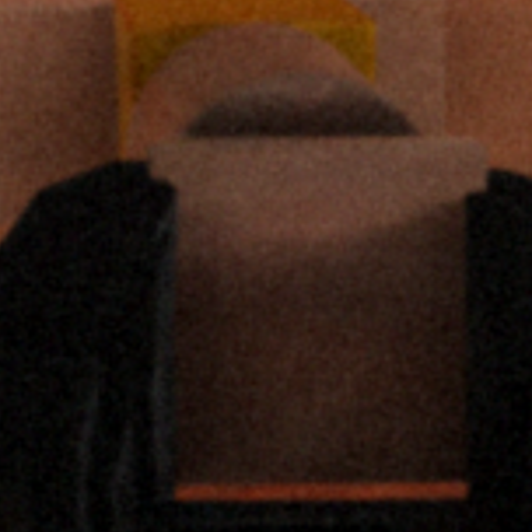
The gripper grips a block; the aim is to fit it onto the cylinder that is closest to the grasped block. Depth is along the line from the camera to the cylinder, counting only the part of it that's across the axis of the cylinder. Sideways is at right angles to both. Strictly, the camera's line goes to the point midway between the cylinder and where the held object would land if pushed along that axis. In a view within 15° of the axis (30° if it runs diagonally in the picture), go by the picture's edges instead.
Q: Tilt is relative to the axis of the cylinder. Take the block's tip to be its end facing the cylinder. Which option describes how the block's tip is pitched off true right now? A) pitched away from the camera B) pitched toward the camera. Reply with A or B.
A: A
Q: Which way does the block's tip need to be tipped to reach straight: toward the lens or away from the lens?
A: Toward the lens, by 14°.
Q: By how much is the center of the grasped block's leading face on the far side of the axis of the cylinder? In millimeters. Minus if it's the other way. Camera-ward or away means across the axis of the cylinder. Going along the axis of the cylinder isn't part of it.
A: 5
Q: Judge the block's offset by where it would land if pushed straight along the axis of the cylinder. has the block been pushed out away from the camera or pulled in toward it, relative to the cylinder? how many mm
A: pushed out away from the camera, 5 mm
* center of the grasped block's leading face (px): (316, 293)
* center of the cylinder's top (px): (297, 222)
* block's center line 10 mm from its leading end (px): (318, 309)
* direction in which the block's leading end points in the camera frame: [0.01, -0.09, 1.00]
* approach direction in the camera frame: [-0.15, -0.27, 0.95]
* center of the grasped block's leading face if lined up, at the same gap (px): (307, 239)
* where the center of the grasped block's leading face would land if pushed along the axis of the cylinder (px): (306, 274)
